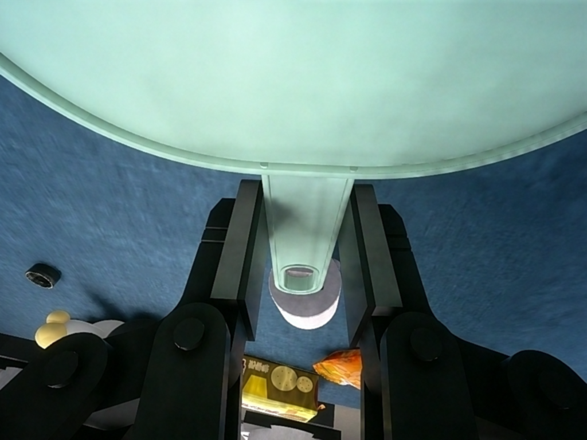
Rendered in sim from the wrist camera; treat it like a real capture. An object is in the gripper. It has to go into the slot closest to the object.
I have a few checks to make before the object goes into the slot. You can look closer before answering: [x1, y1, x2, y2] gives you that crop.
[210, 150, 430, 370]
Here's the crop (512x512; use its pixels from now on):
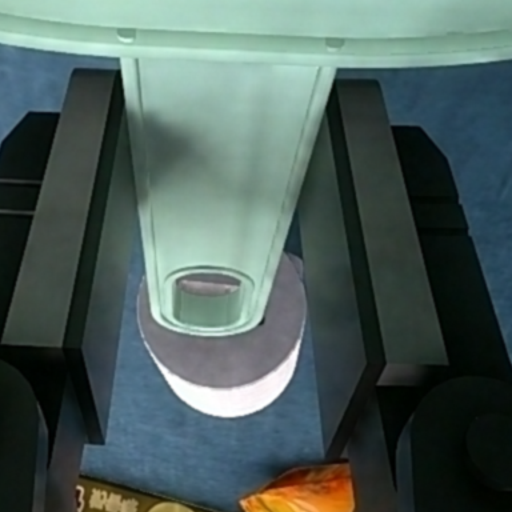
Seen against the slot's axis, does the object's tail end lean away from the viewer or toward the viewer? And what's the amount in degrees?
away, 5 degrees
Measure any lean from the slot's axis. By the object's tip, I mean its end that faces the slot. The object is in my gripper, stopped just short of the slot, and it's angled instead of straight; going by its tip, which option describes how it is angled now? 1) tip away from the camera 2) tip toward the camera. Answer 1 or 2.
2
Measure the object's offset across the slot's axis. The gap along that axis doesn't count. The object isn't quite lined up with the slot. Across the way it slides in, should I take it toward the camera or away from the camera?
away
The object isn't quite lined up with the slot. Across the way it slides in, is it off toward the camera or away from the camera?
toward
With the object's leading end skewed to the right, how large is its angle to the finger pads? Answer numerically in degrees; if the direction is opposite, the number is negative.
-1
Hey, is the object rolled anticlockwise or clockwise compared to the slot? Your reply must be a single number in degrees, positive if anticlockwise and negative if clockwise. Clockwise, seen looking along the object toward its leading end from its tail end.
6
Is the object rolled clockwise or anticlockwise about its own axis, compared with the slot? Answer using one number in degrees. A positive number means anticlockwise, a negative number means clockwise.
6
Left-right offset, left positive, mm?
4.0 mm
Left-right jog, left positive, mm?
-4.0 mm
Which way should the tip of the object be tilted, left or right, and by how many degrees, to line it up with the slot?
Right, 7 degrees
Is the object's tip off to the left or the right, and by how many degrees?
The left, 7°
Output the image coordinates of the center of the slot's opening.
(220,302)
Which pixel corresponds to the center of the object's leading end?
(205,318)
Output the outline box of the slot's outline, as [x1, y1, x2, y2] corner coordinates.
[173, 279, 267, 325]
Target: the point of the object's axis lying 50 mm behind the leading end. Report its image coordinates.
(218,176)
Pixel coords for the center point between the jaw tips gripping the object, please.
(221,165)
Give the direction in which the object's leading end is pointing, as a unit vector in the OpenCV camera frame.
[-0.02, 0.57, 0.82]
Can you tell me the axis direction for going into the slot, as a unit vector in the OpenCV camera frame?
[0.08, 0.47, 0.88]
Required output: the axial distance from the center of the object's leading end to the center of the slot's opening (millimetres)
30.3 mm
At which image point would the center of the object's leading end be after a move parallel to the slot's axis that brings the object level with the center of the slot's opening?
(214,354)
